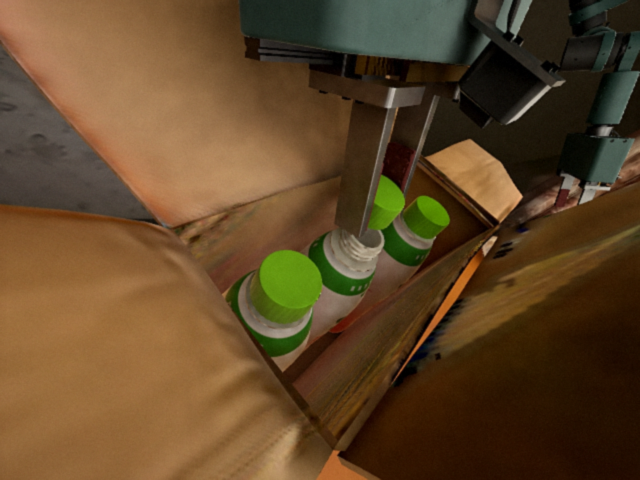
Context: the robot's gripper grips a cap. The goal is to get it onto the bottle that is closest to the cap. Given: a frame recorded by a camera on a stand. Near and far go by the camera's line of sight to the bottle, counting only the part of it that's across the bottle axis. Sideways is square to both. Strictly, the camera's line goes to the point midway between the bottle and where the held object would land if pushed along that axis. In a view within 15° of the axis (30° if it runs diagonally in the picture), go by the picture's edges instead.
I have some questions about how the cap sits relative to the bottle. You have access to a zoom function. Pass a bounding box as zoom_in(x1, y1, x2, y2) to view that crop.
zoom_in(320, 180, 420, 280)
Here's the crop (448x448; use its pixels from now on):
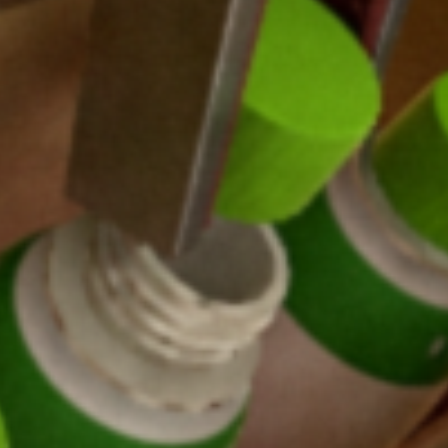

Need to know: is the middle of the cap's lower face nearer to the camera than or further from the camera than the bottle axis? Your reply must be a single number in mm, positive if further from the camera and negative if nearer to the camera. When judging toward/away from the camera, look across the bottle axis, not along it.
6.3
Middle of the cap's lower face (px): [212, 130]
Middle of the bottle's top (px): [209, 240]
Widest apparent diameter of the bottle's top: 183 px
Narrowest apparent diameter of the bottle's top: 116 px
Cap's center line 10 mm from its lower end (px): [253, 78]
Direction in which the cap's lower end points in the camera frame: [-0.39, 0.58, 0.72]
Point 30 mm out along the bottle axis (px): [340, 90]
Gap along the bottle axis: 9.9 mm
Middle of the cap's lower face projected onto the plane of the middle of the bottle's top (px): [176, 176]
